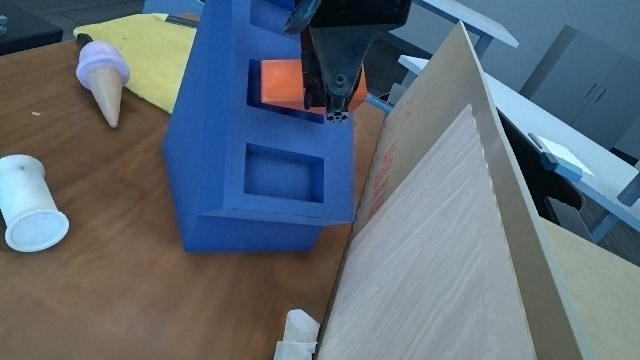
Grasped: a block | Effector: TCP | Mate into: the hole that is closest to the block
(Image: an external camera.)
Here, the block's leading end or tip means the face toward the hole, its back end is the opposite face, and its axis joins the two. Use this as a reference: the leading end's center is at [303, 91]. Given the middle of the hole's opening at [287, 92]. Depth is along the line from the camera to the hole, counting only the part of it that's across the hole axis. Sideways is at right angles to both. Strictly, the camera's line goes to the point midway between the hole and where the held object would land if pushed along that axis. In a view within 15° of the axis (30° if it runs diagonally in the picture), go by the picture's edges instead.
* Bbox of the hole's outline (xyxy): [246, 58, 323, 124]
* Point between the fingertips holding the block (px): [325, 79]
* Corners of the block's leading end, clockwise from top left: [259, 61], [340, 81], [345, 119], [261, 103]
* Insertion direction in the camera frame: [-0.61, 0.17, 0.77]
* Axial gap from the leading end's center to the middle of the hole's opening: 15.0 mm
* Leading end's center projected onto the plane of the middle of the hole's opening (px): [290, 98]
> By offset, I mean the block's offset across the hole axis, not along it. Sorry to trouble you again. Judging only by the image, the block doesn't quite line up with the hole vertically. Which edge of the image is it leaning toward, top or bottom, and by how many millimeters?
Bottom, 3.9 mm
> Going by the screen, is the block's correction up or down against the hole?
The correction is up on the screen.
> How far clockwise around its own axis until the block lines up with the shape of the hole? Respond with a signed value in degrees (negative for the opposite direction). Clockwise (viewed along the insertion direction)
-1
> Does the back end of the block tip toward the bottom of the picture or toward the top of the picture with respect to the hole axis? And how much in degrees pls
Up, 14°
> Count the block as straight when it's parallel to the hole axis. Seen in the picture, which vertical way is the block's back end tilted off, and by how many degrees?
Up, 14°
